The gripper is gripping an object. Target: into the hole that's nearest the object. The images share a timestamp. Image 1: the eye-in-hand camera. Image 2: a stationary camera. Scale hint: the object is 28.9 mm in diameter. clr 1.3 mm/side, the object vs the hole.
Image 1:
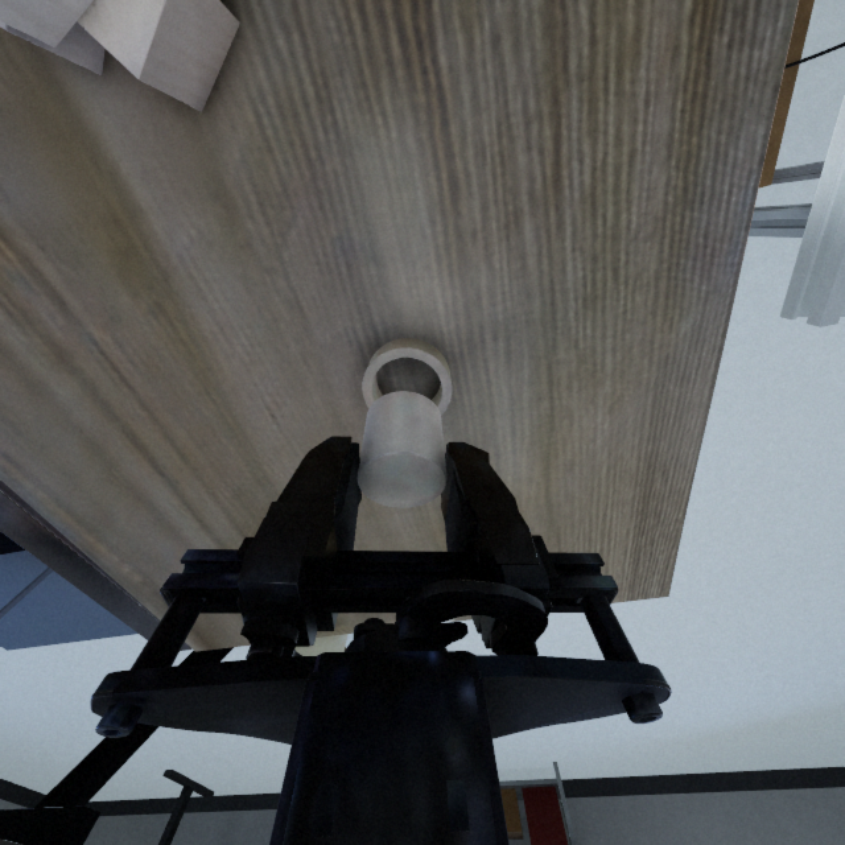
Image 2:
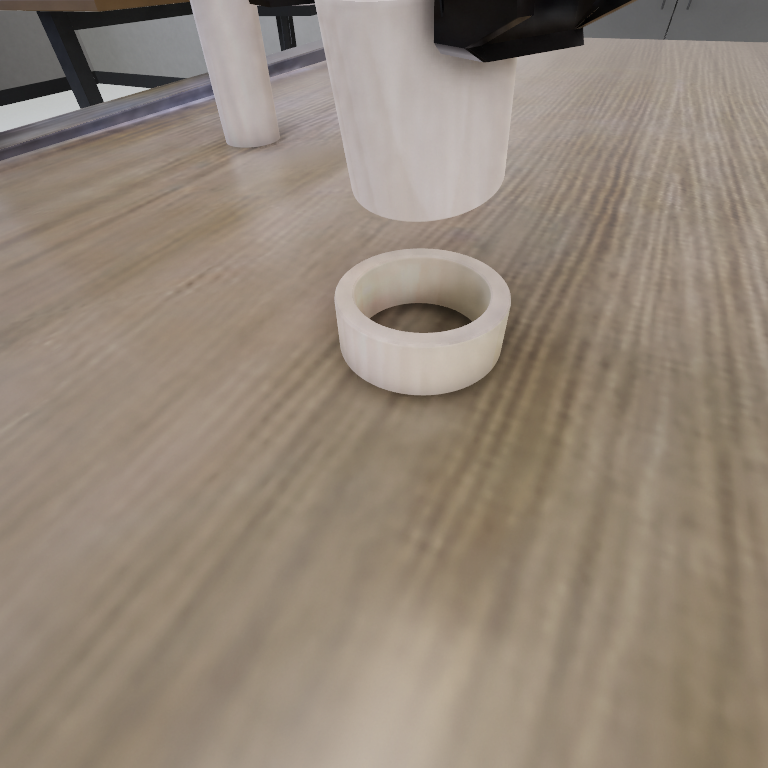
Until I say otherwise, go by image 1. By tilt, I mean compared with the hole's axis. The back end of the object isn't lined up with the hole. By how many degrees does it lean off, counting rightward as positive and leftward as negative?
+4°

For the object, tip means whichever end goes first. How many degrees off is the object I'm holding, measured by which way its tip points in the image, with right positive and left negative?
-4°

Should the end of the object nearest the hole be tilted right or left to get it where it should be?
right

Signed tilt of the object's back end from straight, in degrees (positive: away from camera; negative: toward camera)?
+11°

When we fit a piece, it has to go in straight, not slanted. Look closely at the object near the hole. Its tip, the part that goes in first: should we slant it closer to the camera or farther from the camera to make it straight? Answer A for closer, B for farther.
B

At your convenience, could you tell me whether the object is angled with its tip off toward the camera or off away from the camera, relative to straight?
Toward
